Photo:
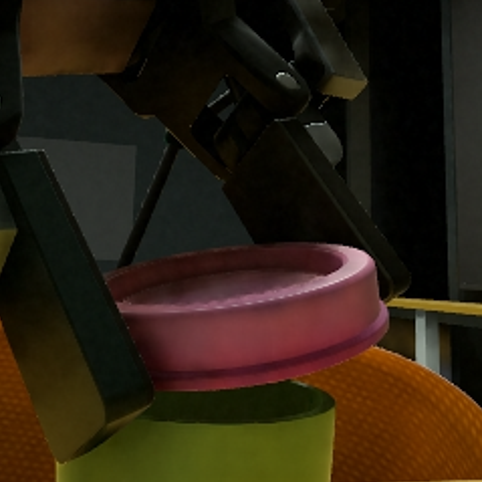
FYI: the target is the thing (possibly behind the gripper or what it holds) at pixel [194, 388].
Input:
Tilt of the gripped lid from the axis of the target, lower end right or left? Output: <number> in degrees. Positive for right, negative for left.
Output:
+9

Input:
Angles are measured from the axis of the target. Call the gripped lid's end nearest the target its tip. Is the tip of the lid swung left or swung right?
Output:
It's swung right.

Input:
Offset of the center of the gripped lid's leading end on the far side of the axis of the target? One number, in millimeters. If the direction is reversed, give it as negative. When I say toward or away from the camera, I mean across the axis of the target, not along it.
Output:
-3.6

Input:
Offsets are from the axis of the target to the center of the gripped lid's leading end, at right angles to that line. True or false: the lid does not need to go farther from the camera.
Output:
False

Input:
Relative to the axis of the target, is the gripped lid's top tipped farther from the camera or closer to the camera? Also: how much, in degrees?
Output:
closer, 12°

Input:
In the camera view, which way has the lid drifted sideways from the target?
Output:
To the right

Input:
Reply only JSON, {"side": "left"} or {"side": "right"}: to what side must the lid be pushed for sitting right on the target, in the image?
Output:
{"side": "left"}
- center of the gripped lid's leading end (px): (226, 328)
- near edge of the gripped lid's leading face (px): (237, 388)
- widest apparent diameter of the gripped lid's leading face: 319 px
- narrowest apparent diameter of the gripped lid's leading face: 97 px
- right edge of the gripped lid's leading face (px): (383, 310)
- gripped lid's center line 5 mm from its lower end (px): (222, 297)
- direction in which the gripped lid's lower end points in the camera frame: [0.14, 0.99, 0.05]
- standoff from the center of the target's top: 10.2 mm
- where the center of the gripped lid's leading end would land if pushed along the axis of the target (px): (225, 394)
